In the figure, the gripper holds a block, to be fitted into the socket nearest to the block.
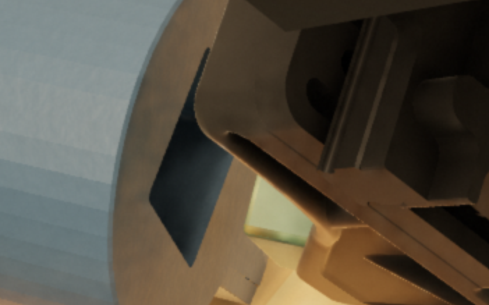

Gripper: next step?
Tilt the block's back end 2° towards the camera, pivoting on its leading end. Turn it 11° clockwise, as seen from its back end. Shift the block 1.8 mm away from the camera. Then slide it straight in.
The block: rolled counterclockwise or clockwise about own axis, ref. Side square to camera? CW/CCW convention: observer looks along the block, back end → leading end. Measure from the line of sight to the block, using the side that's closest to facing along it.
Clockwise
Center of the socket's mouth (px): x=199, y=159
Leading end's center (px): x=278, y=175
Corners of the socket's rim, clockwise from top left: x=207, y=43, x=245, y=124, x=191, y=269, x=146, y=199
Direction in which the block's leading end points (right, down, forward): [-0.92, -0.19, 0.34]
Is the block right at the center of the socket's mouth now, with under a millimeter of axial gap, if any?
No
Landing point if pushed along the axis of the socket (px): x=196, y=157
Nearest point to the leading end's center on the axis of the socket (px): x=280, y=177
